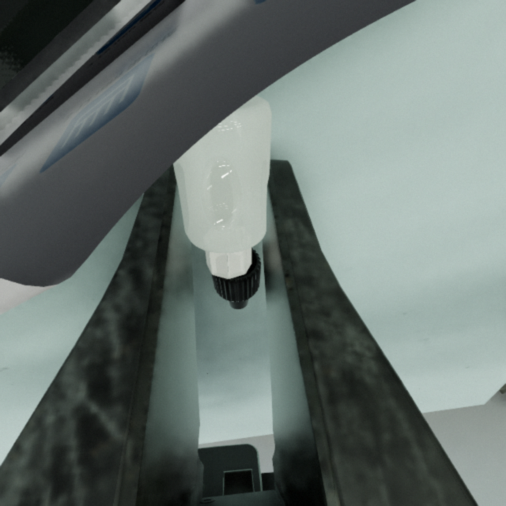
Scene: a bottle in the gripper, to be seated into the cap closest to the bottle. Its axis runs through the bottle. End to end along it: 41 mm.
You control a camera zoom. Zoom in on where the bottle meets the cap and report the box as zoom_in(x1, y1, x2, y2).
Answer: zoom_in(80, 80, 350, 350)
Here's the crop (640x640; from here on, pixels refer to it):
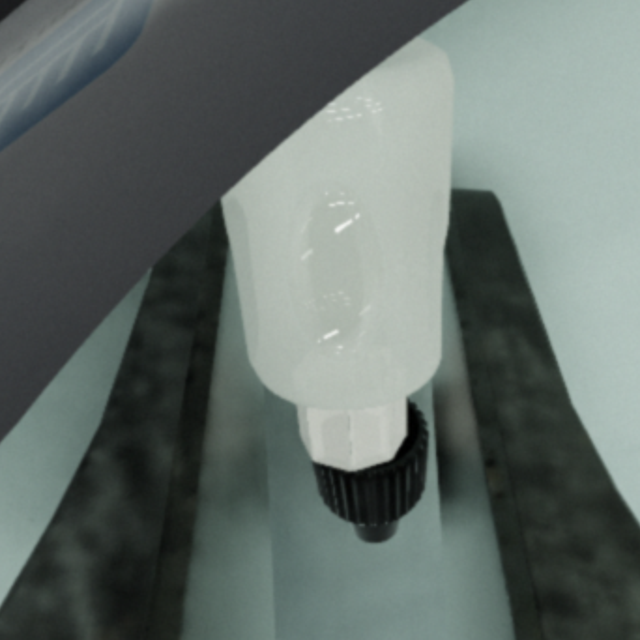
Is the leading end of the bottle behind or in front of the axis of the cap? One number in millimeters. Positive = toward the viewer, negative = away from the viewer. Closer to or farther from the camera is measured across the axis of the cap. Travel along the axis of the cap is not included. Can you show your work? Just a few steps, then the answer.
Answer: Leading end at (353, 435), cap at (367, 427)
Gap along the axis ≈ 8.4 mm
Pushed straight in, it lands at (358, 478)
Its miss has a component of 50.1 px toward the viewer
Scale that way ≈ 6.02 px/mm
Offset = 50.1 / 6.02 = 8.3 mm
So: 8.3
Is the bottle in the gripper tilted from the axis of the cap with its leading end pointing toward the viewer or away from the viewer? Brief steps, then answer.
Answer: If it were straight, the bottle would be seen about 41° from end-on
It's seen about 50° from end-on
Its tail end leans 50 - 41 = 9° away from the viewer, so its leading end points toward the viewer
So: toward
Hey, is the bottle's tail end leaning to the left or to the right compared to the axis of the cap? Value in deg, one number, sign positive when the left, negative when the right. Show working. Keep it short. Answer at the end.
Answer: Leading end at (353, 435)
30 mm back along its center line: (336, 181)
If it were straight, that would be at (329, 207)
The difference has a component of 8.3 px to the right
At about 11.45 px/mm, that's 8.3 / 11.45 = 0.7 mm
Its tail end leans asin(0.7 / 30) = 1° that way, so its leading end points to the left
So: -1
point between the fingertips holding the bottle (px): (345, 288)
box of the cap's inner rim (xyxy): [316, 390, 419, 468]
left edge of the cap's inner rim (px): (315, 432)
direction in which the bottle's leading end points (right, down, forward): [0.00, 0.78, 0.62]
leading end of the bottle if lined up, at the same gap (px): (363, 383)
